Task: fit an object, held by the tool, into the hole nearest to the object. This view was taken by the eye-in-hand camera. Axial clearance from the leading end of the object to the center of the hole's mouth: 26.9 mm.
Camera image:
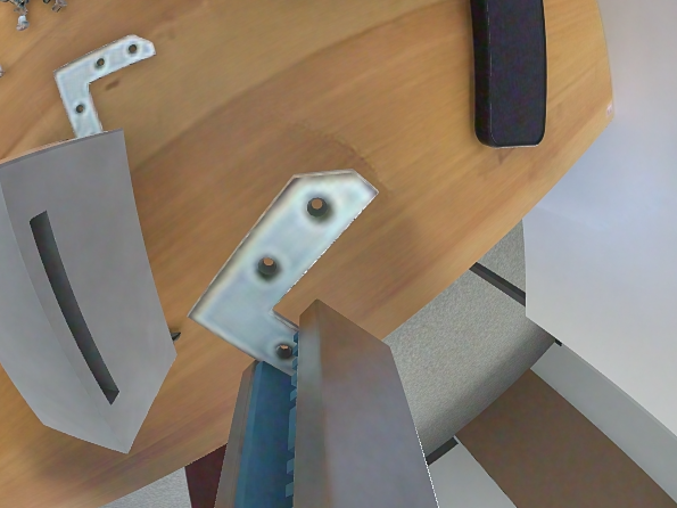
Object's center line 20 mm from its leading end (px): (276, 309)
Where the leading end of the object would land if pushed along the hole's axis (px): (95, 306)
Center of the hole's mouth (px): (76, 322)
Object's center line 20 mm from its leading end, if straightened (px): (276, 318)

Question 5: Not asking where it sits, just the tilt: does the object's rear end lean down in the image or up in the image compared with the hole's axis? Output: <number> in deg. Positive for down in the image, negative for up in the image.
-5

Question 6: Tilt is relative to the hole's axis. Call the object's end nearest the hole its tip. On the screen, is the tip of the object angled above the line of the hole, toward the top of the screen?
No

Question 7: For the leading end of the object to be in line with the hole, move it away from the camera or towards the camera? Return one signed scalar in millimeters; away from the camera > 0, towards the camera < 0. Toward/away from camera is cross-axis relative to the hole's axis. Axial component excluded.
-6.8

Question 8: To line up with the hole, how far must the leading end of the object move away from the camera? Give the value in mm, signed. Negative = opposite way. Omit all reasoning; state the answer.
-6.8
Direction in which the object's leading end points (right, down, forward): [-0.99, 0.09, 0.07]
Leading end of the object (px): (187, 314)

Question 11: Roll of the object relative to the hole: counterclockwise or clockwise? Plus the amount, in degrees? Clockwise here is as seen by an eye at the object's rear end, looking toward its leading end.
1° clockwise
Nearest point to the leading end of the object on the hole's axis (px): (172, 334)
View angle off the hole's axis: 46°
